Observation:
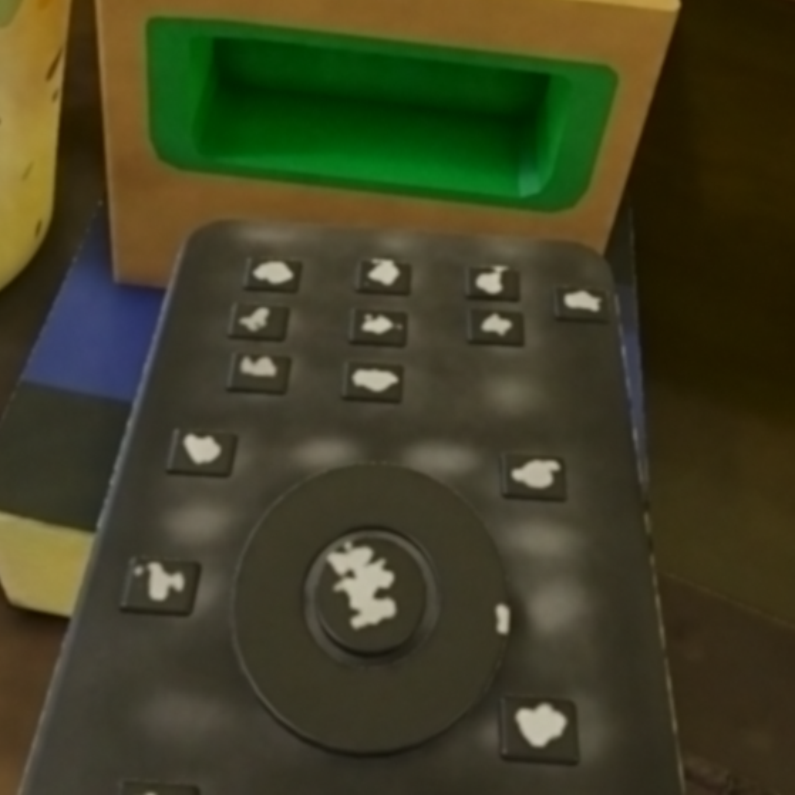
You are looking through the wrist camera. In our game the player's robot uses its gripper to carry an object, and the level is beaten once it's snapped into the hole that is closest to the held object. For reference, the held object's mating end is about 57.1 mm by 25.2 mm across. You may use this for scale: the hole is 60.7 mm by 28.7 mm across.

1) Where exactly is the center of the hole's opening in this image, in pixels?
(375,119)
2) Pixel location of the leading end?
(396,284)
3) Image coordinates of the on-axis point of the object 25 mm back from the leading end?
(383,451)
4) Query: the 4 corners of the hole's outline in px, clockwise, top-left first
(188,30), (576,76), (544,200), (189,158)
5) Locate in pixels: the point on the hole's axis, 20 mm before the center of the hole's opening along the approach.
(363,217)
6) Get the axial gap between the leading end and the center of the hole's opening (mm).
30.9
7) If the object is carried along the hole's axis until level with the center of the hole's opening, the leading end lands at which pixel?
(409,123)
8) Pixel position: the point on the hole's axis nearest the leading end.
(355,279)
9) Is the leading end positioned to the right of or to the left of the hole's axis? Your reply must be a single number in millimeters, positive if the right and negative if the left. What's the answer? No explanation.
5.7
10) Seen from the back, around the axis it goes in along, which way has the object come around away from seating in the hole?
Counterclockwise
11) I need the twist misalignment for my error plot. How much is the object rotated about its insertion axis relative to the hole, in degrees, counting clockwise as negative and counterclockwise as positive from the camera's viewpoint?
4°
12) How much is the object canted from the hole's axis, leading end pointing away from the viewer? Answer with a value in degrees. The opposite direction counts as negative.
4
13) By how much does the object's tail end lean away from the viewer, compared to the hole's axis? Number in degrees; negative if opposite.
-4
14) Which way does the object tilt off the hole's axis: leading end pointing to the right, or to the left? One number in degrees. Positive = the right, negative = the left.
0
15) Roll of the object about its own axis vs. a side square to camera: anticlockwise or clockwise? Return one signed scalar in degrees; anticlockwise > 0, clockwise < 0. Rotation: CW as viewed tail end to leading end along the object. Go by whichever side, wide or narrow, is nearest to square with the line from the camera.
1
